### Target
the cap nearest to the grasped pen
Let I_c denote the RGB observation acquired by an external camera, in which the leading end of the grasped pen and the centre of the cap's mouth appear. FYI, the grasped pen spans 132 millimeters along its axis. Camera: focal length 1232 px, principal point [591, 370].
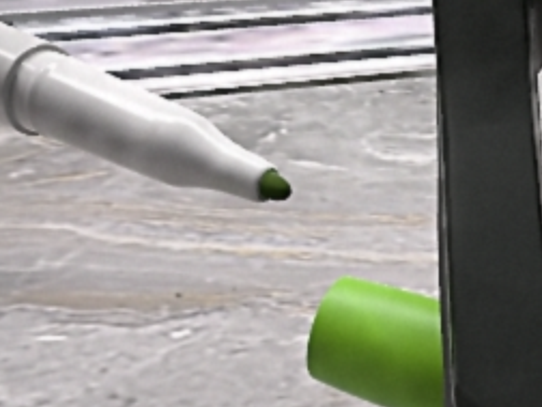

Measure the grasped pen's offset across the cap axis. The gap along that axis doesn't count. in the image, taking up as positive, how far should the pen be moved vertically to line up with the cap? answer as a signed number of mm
-11 mm
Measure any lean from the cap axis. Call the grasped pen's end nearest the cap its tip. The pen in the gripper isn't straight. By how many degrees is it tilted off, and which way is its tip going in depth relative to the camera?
9°, tip toward the camera
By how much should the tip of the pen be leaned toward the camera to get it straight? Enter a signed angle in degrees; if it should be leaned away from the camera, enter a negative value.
-9°
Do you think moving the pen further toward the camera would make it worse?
Yes
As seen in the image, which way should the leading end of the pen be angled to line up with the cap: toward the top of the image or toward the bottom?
top
